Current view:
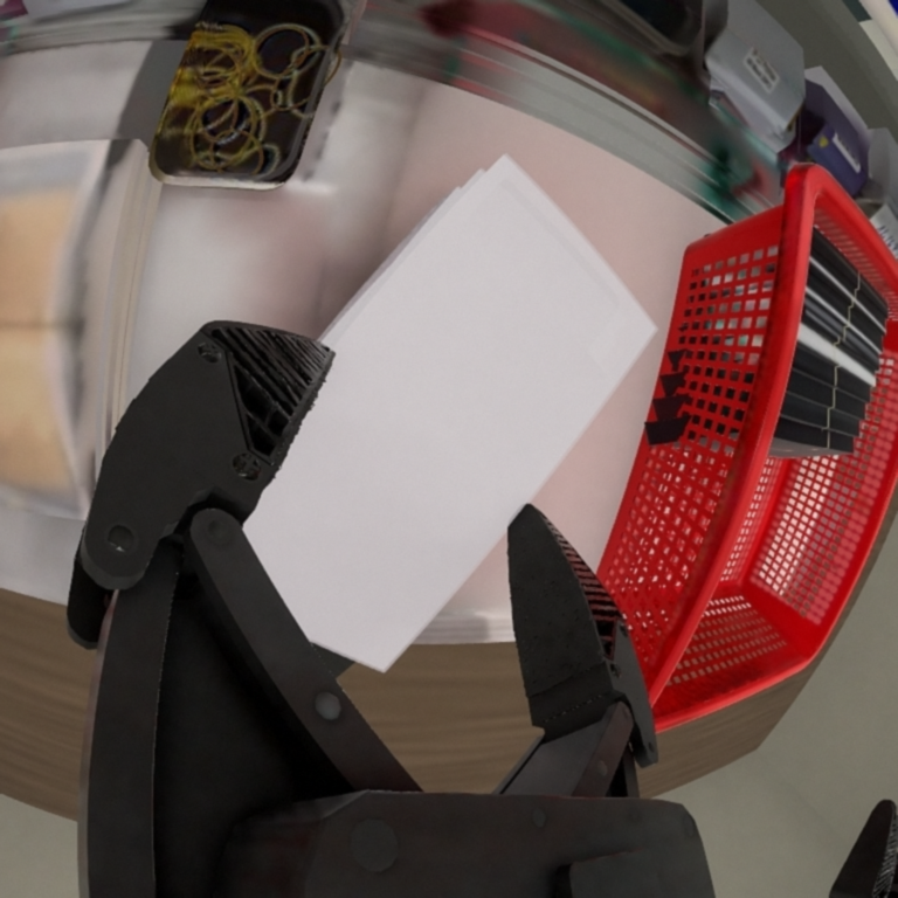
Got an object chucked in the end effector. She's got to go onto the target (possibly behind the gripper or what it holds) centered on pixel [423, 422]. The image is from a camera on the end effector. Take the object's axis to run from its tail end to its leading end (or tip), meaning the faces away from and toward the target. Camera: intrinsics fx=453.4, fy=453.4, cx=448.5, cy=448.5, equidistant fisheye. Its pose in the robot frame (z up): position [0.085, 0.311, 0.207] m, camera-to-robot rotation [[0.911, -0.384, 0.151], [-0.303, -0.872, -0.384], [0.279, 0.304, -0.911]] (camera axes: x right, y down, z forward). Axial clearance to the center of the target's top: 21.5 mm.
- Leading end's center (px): [435, 439]
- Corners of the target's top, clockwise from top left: [481, 166], [629, 321], [380, 633], [200, 539]
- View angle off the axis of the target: 20 degrees
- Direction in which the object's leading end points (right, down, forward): [-0.31, -0.28, 0.91]
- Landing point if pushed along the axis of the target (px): [420, 422]
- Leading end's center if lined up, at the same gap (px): [438, 439]

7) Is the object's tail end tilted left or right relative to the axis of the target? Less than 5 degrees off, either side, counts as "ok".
ok

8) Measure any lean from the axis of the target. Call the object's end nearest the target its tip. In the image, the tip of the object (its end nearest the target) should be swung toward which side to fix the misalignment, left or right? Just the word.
right

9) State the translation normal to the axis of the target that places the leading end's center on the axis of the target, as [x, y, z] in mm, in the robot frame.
[0.9, -0.4, 0.0]

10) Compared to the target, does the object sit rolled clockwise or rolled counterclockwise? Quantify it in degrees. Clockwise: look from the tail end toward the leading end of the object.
Clockwise, 1 degree

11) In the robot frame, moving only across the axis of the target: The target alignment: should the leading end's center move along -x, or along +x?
+x

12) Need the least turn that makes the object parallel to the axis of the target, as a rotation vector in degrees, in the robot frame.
[1, -2, 0]

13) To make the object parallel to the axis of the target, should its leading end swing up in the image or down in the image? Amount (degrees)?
Up, 1 degree
